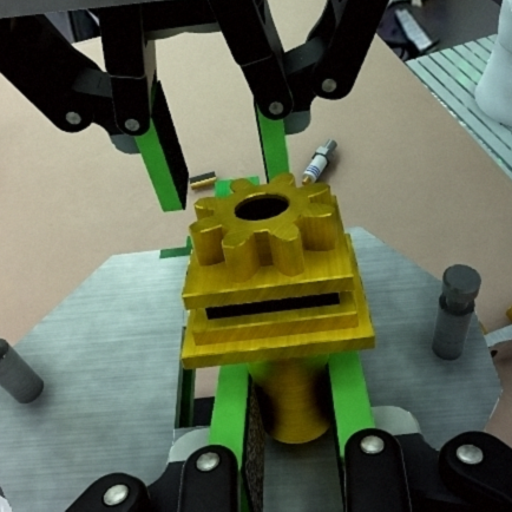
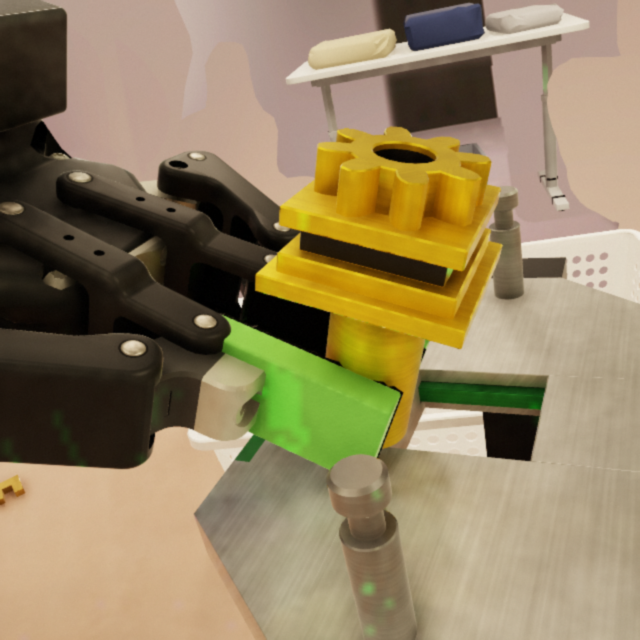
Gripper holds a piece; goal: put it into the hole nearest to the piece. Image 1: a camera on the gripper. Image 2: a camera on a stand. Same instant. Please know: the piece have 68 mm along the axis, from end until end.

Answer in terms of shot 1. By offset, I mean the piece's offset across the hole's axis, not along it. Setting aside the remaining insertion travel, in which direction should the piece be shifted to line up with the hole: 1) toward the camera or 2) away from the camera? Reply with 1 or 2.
2
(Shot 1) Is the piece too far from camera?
No
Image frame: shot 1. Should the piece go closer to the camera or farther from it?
Farther
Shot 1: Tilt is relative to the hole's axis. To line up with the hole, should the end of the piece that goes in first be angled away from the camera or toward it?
away
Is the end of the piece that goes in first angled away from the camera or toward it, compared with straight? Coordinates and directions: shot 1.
toward
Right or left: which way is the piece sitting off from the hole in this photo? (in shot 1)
right
